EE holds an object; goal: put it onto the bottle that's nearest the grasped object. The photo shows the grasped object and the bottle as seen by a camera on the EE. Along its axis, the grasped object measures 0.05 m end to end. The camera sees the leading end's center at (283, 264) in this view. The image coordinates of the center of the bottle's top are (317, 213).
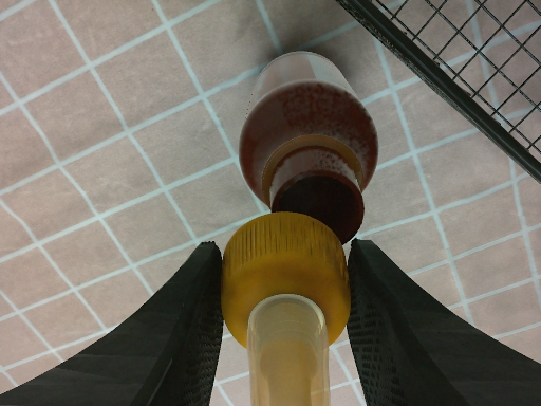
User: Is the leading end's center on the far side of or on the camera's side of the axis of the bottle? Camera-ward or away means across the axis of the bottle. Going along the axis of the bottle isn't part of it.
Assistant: Far side
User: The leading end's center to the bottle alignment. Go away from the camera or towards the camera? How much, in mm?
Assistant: Towards, 12 mm
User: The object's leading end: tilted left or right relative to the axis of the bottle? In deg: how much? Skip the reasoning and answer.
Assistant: Left, 1°
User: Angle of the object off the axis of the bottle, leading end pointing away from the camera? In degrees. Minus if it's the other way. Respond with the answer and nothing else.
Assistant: -1
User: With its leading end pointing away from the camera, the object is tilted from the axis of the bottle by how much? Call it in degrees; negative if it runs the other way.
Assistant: -1
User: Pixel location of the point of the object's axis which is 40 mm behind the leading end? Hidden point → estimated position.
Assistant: (287, 391)
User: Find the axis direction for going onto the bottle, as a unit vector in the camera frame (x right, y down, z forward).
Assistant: [0.02, -0.44, 0.90]
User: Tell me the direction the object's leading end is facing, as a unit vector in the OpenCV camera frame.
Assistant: [0.01, -0.46, 0.89]
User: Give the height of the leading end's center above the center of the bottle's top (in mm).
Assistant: 4 mm
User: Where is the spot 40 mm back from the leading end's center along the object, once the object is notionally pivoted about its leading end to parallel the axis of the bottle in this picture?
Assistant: (285, 387)
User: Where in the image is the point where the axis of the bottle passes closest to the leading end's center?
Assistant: (318, 220)
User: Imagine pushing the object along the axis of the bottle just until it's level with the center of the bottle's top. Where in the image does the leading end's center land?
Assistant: (283, 256)
